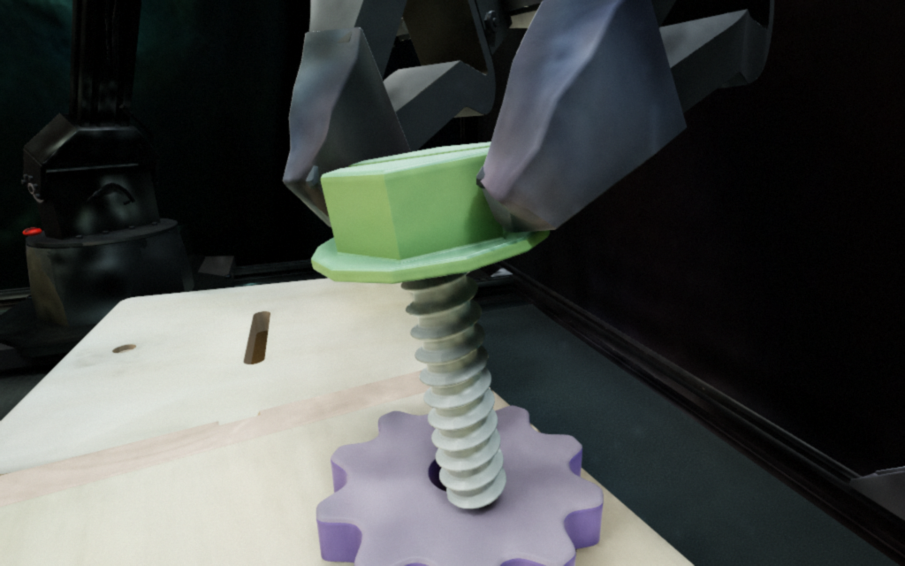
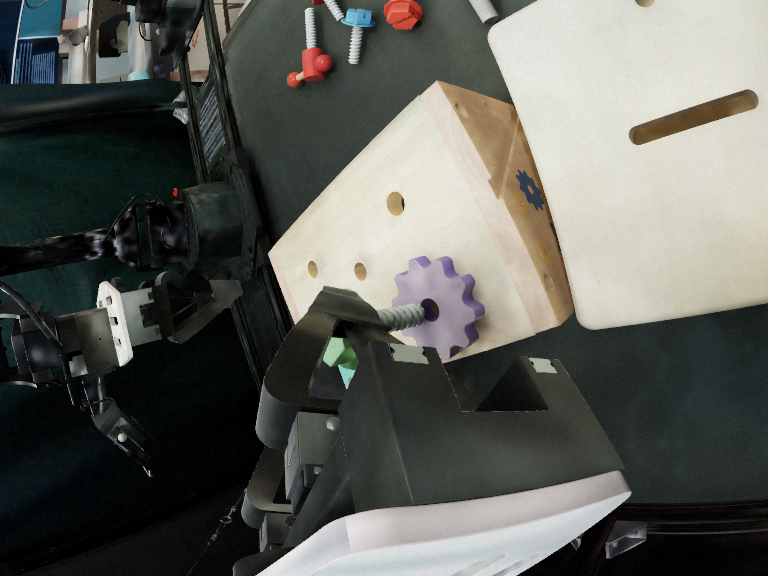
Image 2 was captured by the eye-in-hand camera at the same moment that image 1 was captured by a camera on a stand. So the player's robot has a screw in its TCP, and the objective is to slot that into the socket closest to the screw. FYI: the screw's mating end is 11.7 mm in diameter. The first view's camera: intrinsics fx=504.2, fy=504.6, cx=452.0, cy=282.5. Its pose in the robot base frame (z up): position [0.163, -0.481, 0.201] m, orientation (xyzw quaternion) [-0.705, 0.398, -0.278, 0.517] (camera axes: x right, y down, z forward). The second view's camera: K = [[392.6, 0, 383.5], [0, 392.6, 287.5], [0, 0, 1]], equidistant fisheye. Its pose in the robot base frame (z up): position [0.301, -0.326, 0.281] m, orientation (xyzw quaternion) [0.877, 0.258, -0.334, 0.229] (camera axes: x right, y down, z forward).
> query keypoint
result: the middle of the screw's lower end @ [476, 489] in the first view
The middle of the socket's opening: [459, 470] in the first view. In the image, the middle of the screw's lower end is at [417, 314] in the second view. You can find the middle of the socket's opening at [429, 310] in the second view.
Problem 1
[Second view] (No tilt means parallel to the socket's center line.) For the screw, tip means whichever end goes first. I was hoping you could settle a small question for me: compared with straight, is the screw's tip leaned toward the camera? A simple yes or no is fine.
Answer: No
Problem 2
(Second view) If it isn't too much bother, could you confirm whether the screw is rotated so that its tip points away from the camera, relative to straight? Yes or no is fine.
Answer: Yes
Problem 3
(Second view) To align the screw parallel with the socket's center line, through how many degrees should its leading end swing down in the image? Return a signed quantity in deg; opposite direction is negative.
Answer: -7
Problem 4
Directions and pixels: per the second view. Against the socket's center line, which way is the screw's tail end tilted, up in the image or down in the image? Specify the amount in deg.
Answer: up, 7°
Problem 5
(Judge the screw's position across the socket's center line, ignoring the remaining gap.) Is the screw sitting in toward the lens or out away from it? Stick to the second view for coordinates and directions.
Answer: out
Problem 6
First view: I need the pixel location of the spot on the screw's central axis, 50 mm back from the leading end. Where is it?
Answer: [428, 215]
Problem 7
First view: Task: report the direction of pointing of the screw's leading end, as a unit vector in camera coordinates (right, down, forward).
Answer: [0.16, 0.93, 0.32]
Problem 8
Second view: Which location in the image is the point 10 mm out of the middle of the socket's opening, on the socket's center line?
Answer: [416, 315]
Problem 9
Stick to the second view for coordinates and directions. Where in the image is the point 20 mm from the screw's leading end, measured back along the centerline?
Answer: [389, 320]
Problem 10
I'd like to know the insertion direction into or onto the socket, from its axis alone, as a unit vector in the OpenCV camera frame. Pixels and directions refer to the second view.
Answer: [0.70, -0.23, 0.67]
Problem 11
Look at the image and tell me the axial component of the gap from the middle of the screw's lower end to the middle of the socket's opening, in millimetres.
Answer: 1.3 mm
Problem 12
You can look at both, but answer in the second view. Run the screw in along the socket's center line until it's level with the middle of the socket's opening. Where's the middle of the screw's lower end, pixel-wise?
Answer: [419, 313]
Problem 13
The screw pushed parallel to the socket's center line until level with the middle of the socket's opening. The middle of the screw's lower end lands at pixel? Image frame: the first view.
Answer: [476, 495]
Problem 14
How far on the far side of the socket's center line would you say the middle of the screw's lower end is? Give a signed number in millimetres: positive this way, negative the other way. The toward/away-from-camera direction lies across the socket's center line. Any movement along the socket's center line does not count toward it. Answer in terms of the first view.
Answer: -6.8
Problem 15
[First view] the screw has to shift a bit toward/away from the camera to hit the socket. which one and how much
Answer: away, 6.8 mm
